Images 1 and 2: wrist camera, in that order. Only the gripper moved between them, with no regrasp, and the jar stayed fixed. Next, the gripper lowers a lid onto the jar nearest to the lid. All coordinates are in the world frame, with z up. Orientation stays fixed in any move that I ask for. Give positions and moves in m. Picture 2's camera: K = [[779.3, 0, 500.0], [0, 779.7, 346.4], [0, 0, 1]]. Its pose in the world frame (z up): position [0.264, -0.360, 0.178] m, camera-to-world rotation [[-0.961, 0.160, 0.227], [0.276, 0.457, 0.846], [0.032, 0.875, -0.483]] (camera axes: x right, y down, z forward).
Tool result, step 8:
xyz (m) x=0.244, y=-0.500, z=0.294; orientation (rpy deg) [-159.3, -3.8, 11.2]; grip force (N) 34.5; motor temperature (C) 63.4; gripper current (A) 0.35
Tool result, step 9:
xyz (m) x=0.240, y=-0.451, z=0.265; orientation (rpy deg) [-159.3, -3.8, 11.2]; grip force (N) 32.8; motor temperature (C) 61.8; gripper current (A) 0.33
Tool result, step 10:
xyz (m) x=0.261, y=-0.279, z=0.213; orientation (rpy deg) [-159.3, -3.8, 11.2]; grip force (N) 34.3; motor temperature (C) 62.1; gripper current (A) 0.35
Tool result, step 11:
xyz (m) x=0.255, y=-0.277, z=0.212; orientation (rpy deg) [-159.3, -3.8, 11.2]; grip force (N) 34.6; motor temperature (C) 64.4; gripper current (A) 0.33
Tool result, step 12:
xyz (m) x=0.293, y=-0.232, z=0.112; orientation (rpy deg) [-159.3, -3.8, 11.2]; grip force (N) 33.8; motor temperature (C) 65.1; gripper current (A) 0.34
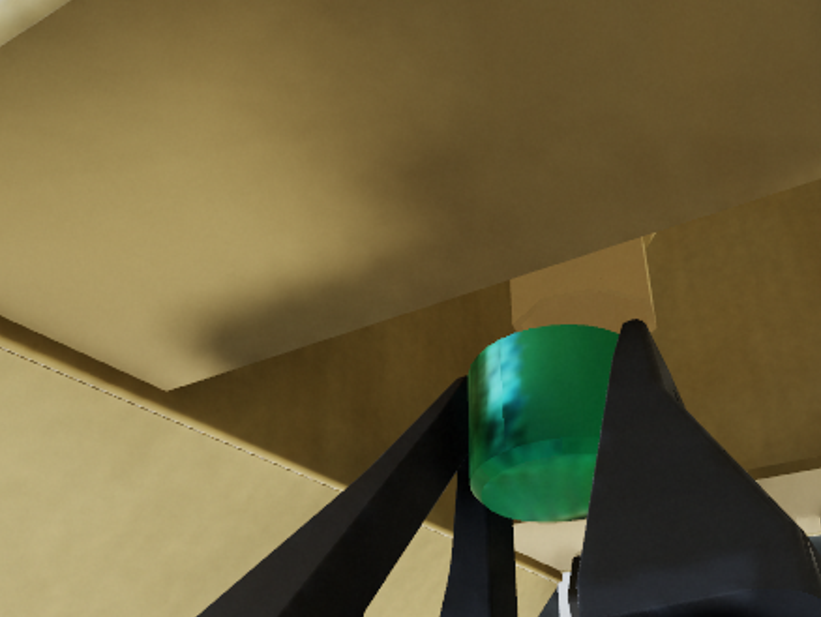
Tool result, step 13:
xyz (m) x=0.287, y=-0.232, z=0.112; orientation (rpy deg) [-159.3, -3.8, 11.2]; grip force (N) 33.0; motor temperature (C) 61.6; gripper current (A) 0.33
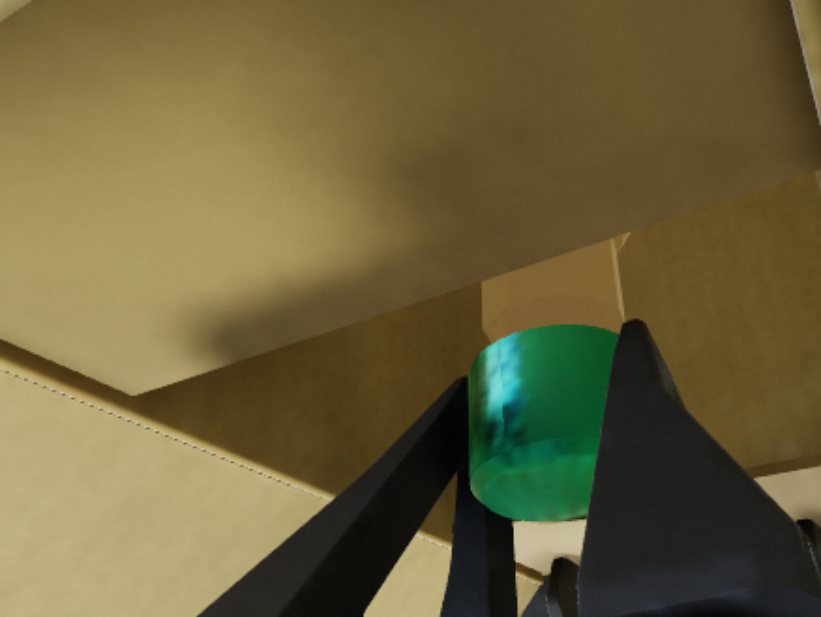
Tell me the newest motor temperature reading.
61.6 C

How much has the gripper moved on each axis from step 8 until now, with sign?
x=0.043, y=0.268, z=-0.182

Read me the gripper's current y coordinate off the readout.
-0.232

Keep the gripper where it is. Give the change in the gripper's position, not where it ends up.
x=0.000, y=0.000, z=0.000
